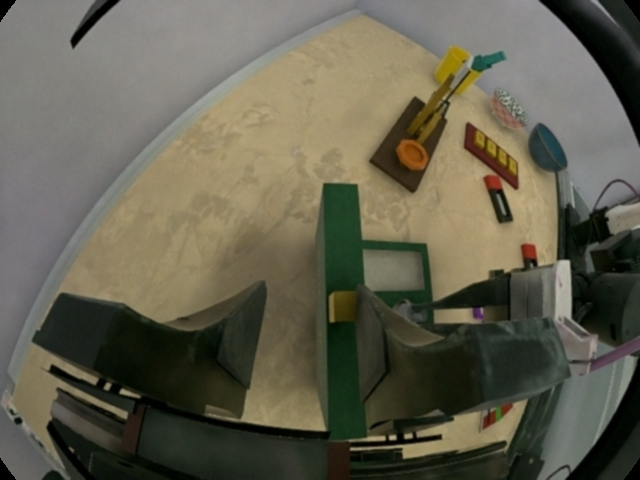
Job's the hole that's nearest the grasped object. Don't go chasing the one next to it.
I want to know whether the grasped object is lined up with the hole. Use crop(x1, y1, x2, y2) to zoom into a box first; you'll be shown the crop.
crop(350, 260, 450, 360)
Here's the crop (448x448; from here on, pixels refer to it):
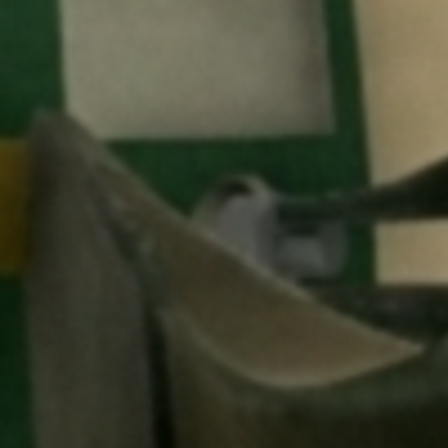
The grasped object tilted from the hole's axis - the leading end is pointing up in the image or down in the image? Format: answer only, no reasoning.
up
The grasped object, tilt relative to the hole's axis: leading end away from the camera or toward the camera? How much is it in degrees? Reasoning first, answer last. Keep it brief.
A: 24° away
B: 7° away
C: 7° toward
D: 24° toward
If it were straight, the grasped object would be seen about 31° from end-on
It's seen about 55° from end-on
Its rear end leans 55 - 31 = 24° away from the camera, so its leading end points toward the camera
Answer: D
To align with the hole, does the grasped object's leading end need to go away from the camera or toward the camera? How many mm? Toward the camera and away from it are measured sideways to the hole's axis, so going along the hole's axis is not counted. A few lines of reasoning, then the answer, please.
Leading end at (238, 247), hole at (243, 231)
Gap along the axis ≈ 11.6 mm
Pushed straight in, it lands at (216, 249)
Its miss has a component of 28.3 px toward the camera
Scale that way ≈ 3.28 px/mm
Offset = 28.3 / 3.28 = 8.6 mm
Answer: away, 8.6 mm
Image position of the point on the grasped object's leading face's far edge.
(267, 241)
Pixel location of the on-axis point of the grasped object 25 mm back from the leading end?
(323, 247)
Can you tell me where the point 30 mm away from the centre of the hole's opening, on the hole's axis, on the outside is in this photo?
(305, 223)
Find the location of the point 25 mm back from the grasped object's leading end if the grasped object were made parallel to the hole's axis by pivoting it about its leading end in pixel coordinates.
(292, 241)
